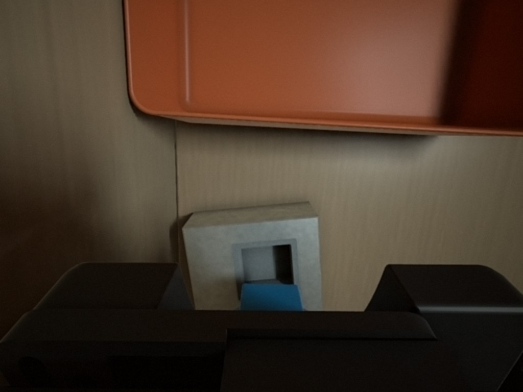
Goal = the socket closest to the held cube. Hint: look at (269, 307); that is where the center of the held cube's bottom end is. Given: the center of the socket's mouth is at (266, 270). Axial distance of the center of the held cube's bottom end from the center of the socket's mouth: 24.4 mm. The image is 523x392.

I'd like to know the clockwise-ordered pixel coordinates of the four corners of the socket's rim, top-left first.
(237, 248), (291, 243), (294, 291), (243, 295)
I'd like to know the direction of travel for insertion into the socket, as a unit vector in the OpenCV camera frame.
[0.00, -0.24, 0.97]
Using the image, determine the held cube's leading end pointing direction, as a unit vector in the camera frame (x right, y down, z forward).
[0.00, -0.25, 0.97]
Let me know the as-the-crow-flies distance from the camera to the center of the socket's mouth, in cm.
18.7 cm
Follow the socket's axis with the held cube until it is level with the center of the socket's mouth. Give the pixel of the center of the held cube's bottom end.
(268, 283)
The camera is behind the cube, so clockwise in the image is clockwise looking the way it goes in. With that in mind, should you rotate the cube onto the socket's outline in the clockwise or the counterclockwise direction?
Rotate it in the counterclockwise direction.
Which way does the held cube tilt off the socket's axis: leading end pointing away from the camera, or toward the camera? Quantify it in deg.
toward, 0.7 degrees
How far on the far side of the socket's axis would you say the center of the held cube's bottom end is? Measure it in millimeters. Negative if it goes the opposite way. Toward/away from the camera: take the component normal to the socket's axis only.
9.2
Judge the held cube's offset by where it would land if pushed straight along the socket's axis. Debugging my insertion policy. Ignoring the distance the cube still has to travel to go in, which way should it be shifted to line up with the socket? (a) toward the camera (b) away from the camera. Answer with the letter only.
a
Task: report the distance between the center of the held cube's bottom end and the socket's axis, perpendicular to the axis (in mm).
9.2 mm
